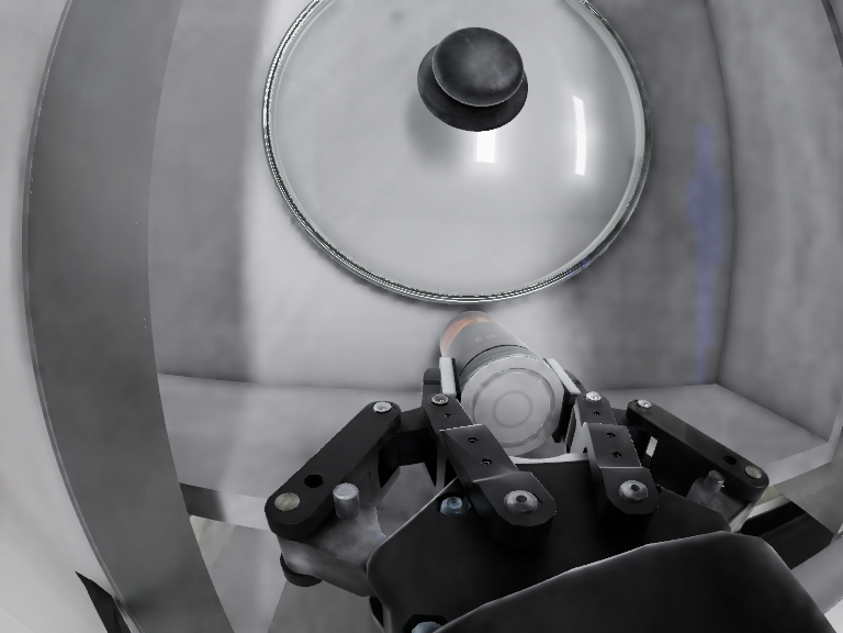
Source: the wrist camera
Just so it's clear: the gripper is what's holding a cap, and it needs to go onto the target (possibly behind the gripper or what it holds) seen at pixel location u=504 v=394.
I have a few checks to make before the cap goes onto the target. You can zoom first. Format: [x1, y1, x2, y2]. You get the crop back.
[430, 300, 620, 490]
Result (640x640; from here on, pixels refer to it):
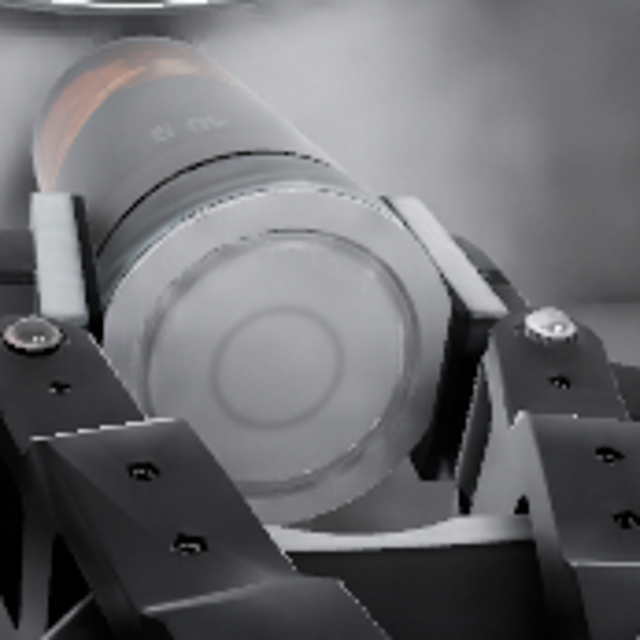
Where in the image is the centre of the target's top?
[251, 316]
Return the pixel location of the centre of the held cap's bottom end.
[253, 321]
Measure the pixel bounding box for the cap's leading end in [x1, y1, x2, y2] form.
[81, 154, 418, 471]
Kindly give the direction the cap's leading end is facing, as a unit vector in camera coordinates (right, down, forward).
[-0.01, -0.22, 0.98]
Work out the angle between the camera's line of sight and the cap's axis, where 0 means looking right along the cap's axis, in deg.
27°
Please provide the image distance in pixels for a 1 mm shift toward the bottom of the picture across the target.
8.0
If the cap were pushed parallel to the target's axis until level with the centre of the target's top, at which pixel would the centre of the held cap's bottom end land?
[249, 314]
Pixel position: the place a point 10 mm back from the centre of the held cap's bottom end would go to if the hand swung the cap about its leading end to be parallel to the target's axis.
[273, 354]
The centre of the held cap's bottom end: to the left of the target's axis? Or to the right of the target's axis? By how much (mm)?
left, 0.3 mm
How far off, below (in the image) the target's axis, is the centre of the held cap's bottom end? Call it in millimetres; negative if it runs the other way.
-0.3
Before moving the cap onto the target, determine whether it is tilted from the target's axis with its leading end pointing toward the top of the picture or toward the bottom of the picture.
up
